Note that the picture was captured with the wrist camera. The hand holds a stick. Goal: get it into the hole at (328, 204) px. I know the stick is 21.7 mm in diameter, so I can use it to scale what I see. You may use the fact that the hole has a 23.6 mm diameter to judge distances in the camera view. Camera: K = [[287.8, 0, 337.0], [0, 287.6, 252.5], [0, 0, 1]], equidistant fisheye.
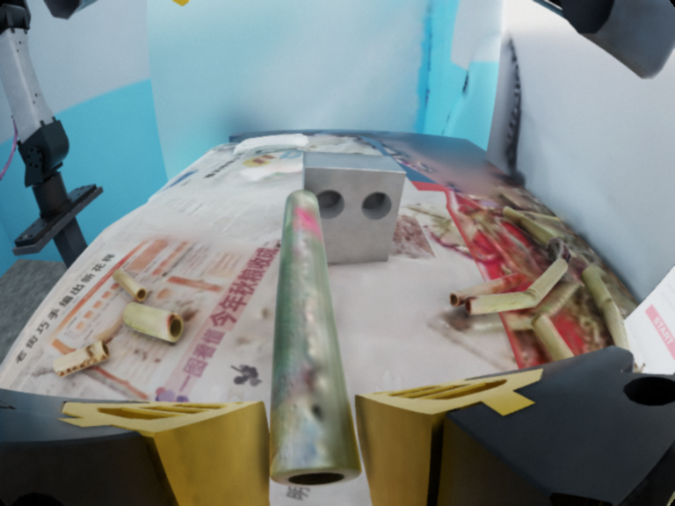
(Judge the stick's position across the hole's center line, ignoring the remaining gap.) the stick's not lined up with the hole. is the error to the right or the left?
to the left
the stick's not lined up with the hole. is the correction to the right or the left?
to the right
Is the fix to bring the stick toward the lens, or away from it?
Away from the lens, 10.8 mm.
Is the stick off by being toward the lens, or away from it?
Toward the lens, 10.8 mm.
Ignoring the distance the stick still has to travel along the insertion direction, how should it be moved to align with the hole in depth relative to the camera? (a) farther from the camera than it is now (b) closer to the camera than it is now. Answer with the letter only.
a
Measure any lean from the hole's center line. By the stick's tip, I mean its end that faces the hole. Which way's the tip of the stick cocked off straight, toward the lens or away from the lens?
Away
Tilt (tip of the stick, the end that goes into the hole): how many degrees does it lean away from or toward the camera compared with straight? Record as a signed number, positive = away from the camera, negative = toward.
3°
